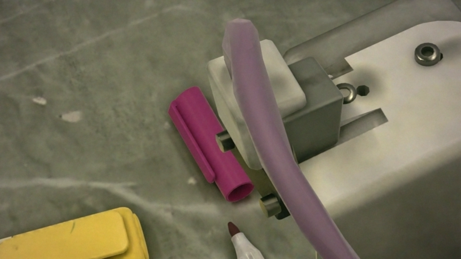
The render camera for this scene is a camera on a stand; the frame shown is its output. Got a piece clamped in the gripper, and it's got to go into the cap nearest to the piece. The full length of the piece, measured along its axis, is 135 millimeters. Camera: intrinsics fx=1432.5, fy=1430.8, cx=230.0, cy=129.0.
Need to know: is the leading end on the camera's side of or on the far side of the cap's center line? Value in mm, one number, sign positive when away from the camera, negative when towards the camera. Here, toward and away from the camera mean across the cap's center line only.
-2.1
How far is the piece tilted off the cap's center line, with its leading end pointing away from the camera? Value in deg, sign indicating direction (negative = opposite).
-1
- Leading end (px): x=229, y=222
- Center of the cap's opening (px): x=240, y=192
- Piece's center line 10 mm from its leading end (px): x=243, y=247
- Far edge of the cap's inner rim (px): x=243, y=197
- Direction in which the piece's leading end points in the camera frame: [-0.46, -0.77, 0.44]
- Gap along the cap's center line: 8.1 mm
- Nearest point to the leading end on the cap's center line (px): x=252, y=211
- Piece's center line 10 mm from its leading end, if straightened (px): x=243, y=247
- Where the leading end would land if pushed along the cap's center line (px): x=217, y=202
